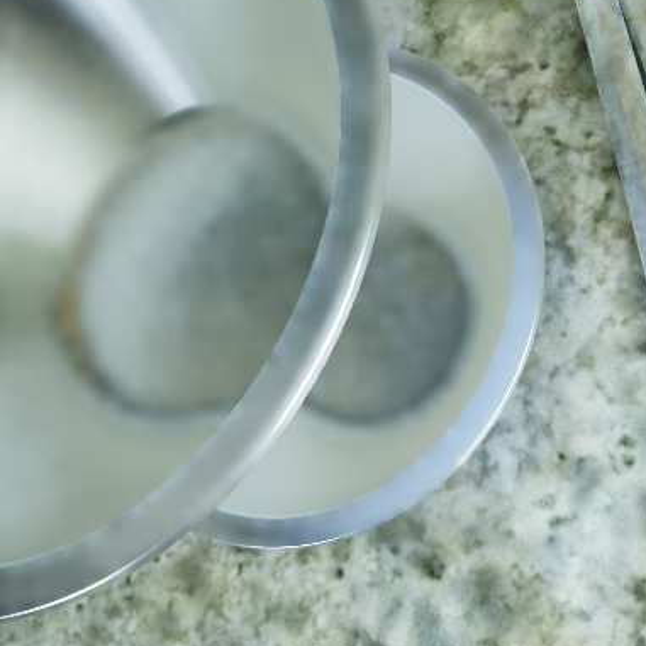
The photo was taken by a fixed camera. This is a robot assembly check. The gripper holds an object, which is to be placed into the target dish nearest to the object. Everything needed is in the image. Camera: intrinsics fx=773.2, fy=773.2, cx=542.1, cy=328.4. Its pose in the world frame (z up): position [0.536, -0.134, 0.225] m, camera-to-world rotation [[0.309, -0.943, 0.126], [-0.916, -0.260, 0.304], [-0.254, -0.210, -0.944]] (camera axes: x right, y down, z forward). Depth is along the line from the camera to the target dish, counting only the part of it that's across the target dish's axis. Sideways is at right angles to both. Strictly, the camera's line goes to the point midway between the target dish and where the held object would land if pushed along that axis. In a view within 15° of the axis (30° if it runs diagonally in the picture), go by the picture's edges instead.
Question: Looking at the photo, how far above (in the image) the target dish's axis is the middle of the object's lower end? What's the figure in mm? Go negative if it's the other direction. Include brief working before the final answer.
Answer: Leading end at (204, 266), target dish at (288, 277)
Gap along the axis ≈ 32.2 mm
Pushed straight in, it lands at (285, 300)
Its miss has a component of 22.8 px down in the image
Scale that way ≈ 3.75 px/mm
Offset = 22.8 / 3.75 = 6.1 mm
Answer: -6.1
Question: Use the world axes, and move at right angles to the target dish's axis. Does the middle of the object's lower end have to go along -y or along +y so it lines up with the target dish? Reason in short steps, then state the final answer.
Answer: Move down in the image ≈ -6.1 mm, along [-0.99, 0.12, 0.00]
Move farther from the camera ≈ 2.3 mm, along [0.12, 0.99, 0.00]
y: -6.1 × 0.12 + 2.3 × 0.99 = 1.5 mm
Answer: +y
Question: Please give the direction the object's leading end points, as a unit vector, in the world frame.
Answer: [0.00, -0.03, -1.00]
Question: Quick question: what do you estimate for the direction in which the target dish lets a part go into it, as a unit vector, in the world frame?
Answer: [0.00, 0.00, -1.00]
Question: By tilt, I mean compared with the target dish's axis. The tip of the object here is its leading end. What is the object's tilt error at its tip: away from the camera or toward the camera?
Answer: The tip is off by 2° toward the camera.
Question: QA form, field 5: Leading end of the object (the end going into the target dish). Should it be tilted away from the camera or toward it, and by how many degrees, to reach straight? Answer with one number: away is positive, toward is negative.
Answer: 2°
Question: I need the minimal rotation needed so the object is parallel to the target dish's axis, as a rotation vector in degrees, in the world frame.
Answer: [2, 0, 0]
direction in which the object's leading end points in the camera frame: [0.28, 0.21, 0.94]
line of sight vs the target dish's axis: 37°
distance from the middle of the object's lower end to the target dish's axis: 6.5 mm
